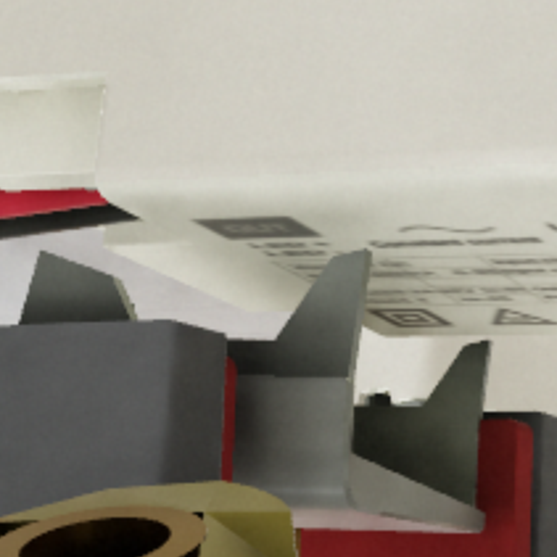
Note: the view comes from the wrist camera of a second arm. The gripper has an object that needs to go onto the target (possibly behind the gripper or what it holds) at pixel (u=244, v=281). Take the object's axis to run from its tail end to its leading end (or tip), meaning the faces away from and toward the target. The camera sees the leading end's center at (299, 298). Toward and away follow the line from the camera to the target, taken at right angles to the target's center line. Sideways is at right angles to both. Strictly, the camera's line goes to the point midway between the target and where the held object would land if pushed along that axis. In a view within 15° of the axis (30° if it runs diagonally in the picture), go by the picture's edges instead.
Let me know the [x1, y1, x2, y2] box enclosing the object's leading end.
[37, 240, 492, 341]

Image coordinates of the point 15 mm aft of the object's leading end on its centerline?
(288, 491)

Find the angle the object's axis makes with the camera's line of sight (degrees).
80°

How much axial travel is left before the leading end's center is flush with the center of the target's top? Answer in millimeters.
4 mm

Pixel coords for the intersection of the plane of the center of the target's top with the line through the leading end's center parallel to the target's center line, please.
(304, 253)

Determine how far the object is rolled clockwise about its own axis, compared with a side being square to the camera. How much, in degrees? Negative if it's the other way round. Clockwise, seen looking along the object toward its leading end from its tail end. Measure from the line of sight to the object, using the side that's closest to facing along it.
-21

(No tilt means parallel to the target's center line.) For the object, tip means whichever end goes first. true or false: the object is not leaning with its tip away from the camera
true

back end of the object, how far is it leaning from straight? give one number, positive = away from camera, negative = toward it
+3°

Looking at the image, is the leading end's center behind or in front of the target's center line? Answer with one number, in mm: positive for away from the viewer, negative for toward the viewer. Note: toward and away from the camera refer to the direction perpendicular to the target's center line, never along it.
-11

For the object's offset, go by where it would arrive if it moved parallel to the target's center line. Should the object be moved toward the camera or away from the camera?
away from the camera

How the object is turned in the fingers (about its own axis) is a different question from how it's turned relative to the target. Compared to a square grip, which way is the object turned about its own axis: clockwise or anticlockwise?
Clockwise

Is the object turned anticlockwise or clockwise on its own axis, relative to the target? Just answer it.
Clockwise

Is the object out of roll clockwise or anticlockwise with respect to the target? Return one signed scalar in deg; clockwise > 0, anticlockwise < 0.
12

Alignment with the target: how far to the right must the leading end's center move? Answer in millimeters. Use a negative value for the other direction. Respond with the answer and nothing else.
-4

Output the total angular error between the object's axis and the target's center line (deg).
4°
